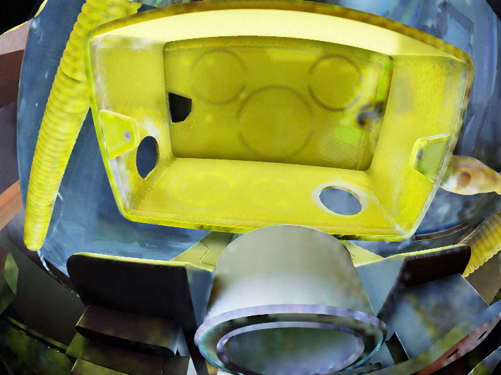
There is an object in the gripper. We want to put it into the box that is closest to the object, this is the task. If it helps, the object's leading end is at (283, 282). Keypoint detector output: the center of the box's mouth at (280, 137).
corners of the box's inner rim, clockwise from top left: (87, 38), (469, 64), (410, 237), (126, 214)
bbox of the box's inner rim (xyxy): [87, 38, 469, 237]
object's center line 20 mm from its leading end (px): (283, 348)
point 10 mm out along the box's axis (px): (282, 153)
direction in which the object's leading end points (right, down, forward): [0.14, -0.47, 0.87]
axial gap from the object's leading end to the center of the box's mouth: 18 mm
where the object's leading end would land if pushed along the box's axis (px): (283, 236)
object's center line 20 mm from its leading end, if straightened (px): (281, 351)
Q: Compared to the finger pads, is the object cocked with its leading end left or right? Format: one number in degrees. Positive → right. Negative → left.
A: +6.7
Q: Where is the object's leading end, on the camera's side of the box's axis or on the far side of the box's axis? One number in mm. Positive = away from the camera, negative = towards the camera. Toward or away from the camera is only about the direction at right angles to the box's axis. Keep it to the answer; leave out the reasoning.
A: +34
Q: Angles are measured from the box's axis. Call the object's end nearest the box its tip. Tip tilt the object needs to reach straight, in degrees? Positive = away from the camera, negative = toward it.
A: -6.3°
